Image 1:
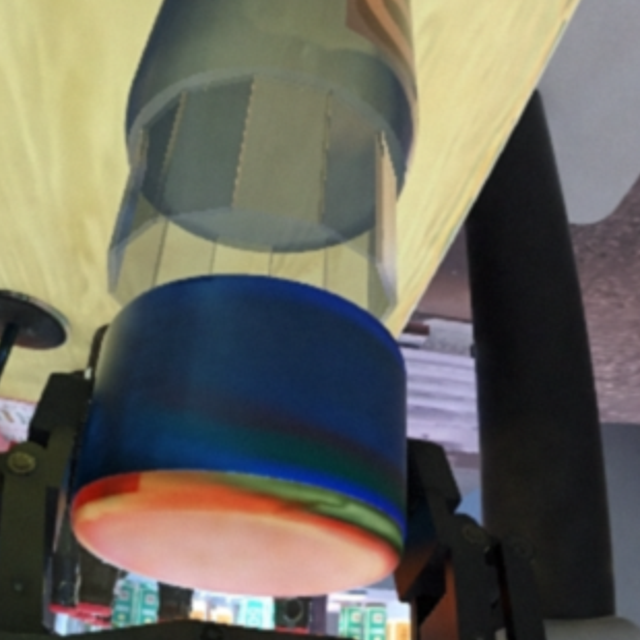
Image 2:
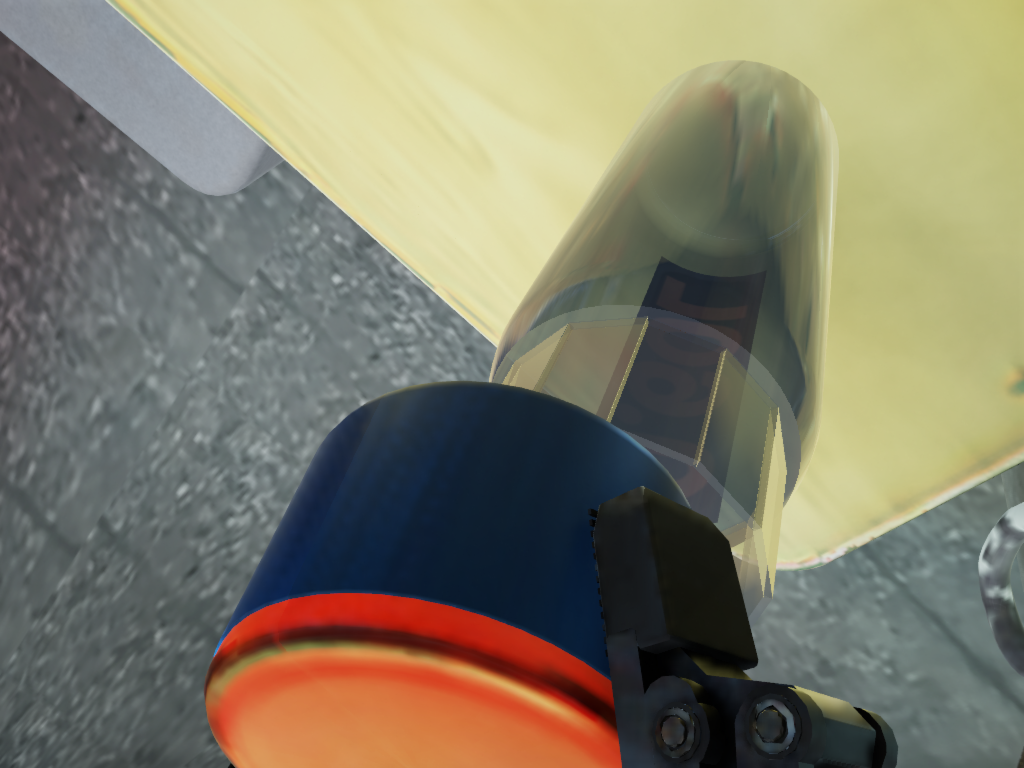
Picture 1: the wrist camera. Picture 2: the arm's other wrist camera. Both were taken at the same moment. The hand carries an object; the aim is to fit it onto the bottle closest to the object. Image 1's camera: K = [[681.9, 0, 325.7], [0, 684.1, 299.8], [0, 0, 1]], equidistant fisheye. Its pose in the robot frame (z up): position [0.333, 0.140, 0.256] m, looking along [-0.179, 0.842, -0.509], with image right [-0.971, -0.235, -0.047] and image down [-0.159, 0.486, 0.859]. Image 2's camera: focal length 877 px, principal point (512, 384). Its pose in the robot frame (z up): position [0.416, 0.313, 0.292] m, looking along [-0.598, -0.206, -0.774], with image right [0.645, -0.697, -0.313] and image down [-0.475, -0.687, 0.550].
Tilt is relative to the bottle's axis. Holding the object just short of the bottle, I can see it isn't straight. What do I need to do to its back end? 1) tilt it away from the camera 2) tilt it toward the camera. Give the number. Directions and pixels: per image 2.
2

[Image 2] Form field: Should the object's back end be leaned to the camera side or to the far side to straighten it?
The back end should be leaned 3° to the camera side.

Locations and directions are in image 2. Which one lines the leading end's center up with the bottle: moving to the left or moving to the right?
right

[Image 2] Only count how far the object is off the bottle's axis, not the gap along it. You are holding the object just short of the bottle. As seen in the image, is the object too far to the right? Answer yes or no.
No

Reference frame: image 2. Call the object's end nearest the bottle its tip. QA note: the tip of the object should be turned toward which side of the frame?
Right

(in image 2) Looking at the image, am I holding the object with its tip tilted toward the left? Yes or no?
Yes

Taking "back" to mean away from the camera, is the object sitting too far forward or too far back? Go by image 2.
too far forward
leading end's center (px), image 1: (253, 370)
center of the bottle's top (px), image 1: (249, 299)
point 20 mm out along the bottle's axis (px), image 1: (237, 396)
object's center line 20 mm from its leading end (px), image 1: (244, 457)
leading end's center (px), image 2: (500, 534)
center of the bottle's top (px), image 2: (596, 557)
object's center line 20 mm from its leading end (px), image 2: (468, 639)
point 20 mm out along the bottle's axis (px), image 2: (564, 652)
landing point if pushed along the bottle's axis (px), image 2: (514, 504)
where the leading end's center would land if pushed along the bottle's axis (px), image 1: (256, 339)

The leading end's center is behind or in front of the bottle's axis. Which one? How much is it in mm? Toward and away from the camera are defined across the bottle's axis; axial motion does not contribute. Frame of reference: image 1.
16.2 mm behind
